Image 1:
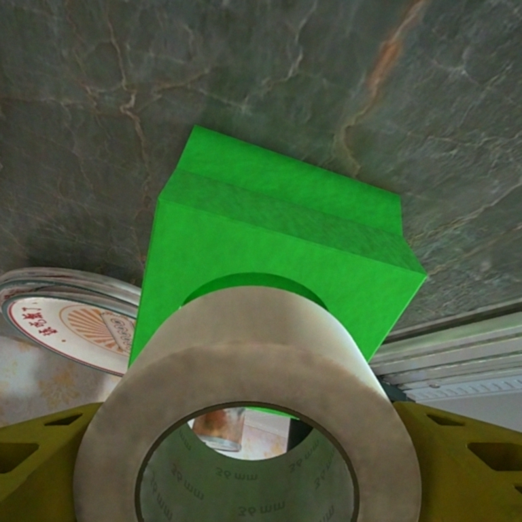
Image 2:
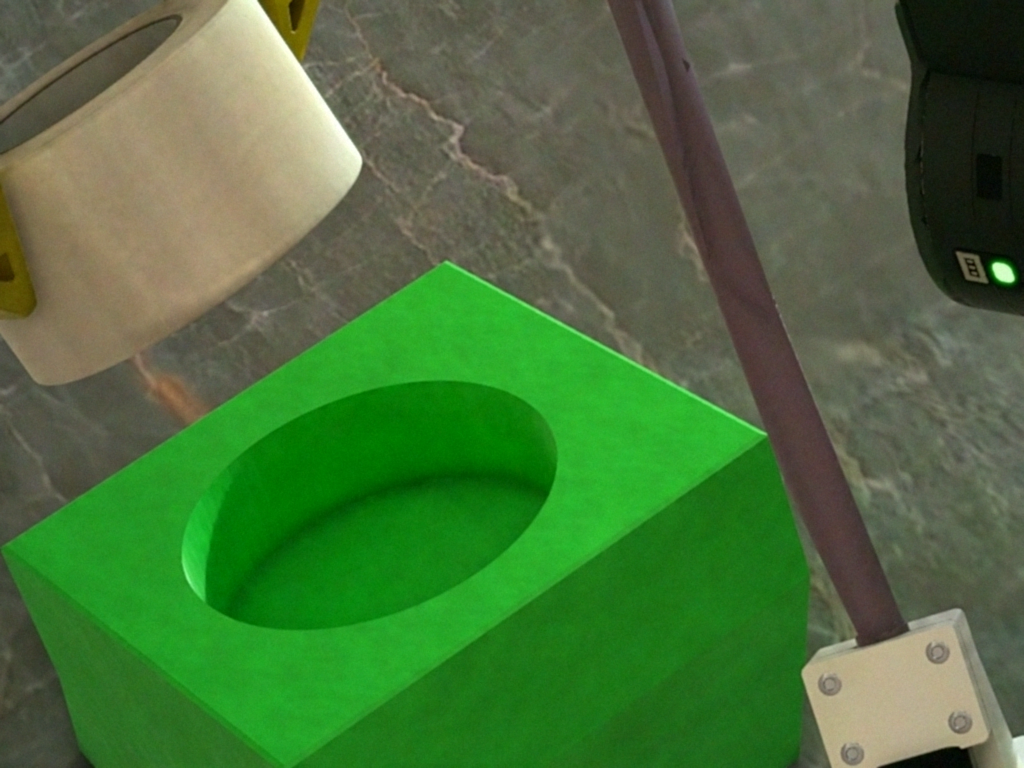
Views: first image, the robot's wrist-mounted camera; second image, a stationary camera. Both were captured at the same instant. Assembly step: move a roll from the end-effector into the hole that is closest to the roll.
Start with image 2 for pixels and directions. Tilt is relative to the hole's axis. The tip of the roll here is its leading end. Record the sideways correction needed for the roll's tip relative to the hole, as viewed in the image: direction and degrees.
Left, 13°
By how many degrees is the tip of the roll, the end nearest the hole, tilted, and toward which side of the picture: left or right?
13° to the right
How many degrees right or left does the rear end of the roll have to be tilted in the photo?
13° right.
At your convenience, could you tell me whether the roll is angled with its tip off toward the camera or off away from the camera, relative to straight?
Toward
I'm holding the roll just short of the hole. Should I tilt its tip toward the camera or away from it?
Away from the camera.
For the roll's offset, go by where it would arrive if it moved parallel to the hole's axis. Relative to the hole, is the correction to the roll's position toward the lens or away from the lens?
Toward the lens
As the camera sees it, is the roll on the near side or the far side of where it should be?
the far side
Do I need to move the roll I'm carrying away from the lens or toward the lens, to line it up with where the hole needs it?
I need to move it toward the lens.
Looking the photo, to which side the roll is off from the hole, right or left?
Left
